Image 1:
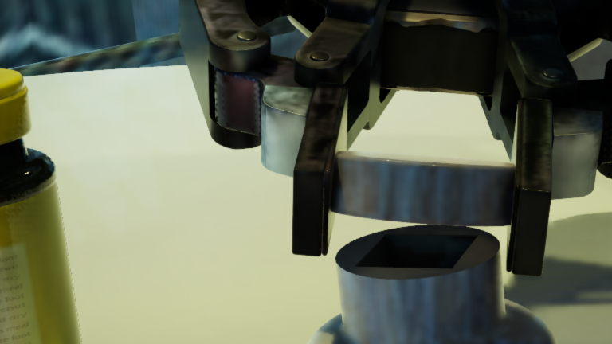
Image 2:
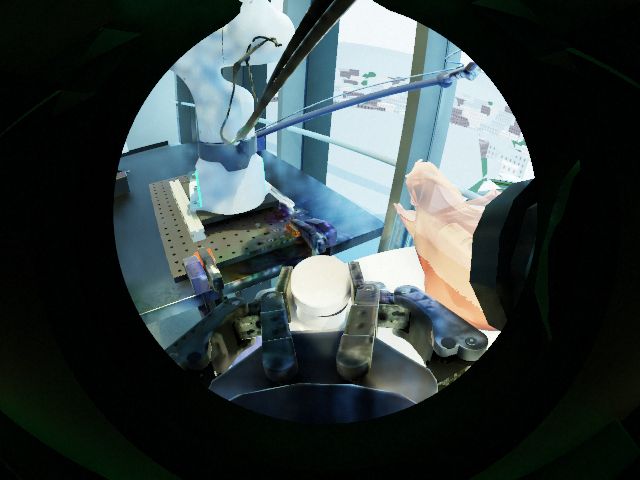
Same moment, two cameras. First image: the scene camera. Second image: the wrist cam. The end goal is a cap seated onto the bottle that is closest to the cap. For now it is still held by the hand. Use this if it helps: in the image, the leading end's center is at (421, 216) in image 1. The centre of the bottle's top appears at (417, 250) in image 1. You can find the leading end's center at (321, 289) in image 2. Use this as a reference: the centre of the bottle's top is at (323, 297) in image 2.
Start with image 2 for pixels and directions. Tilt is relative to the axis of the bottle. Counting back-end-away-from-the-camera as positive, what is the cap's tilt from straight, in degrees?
-15 degrees

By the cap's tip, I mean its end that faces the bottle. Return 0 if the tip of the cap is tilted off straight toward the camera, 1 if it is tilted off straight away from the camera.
1

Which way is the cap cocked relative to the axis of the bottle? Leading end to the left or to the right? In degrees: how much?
7 degrees right
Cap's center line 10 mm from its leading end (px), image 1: (425, 168)
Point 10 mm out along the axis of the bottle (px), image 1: (413, 205)
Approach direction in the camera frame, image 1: [0.11, 0.96, 0.27]
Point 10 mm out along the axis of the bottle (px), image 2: (324, 287)
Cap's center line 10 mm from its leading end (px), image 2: (320, 281)
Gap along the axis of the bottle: 7.5 mm
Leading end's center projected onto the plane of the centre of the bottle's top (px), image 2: (320, 297)
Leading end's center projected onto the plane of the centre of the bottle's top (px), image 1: (425, 250)
